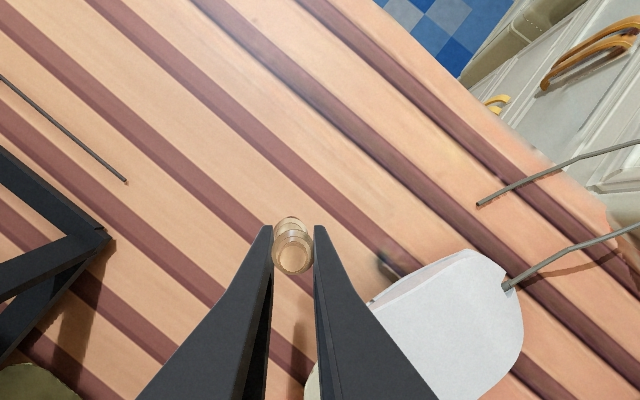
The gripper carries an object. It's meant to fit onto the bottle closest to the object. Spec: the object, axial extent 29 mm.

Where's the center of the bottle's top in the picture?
(290, 238)
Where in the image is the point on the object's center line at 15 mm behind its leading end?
(293, 253)
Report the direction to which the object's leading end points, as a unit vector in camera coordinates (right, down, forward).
[-0.06, 0.06, 1.00]
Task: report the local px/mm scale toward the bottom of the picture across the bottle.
2.8
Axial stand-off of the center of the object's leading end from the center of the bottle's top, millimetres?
Hard to tell when looking along the axis: roughly 0 to 4 mm. A side view would settle it.
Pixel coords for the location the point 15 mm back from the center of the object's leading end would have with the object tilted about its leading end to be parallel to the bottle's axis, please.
(294, 254)
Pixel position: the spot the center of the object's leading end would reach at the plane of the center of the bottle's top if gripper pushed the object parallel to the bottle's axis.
(294, 248)
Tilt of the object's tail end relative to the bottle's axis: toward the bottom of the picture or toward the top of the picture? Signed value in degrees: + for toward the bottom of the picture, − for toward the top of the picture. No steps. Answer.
-1.2
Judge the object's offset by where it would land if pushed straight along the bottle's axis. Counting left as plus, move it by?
2 mm
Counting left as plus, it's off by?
-2 mm
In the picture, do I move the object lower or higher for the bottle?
Move it higher in the picture.
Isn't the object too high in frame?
No
